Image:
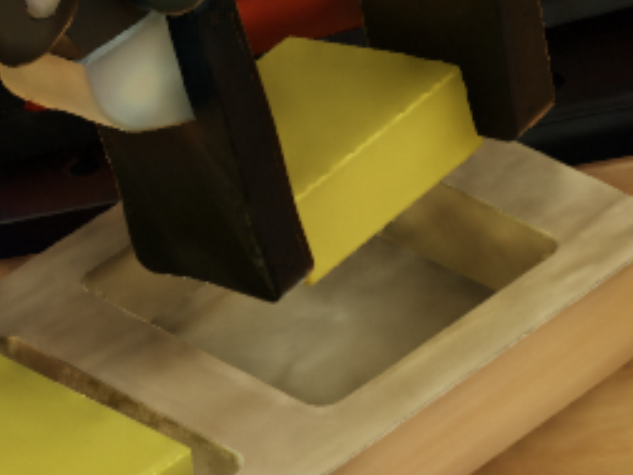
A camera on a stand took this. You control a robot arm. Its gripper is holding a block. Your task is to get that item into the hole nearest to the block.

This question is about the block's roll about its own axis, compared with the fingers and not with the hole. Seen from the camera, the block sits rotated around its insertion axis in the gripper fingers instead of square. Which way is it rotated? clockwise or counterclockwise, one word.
counterclockwise
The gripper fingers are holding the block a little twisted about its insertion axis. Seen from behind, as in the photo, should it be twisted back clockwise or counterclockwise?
Clockwise
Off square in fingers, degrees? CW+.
-7°
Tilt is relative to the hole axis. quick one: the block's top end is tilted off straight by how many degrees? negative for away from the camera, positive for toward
-7°
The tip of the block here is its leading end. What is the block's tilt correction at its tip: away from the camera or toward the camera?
The tip needs 7° away from the camera.
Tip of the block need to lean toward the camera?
No
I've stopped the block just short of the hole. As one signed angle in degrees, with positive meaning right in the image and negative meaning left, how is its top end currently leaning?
-9°
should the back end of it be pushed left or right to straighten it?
right
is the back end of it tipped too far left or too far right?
left
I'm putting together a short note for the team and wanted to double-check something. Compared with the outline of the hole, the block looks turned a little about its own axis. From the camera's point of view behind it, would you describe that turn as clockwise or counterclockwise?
Counterclockwise
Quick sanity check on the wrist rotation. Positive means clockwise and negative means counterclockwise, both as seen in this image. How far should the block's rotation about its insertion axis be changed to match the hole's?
6°
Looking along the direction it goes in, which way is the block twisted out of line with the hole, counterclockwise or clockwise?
It's twisted 6° counterclockwise out of line.
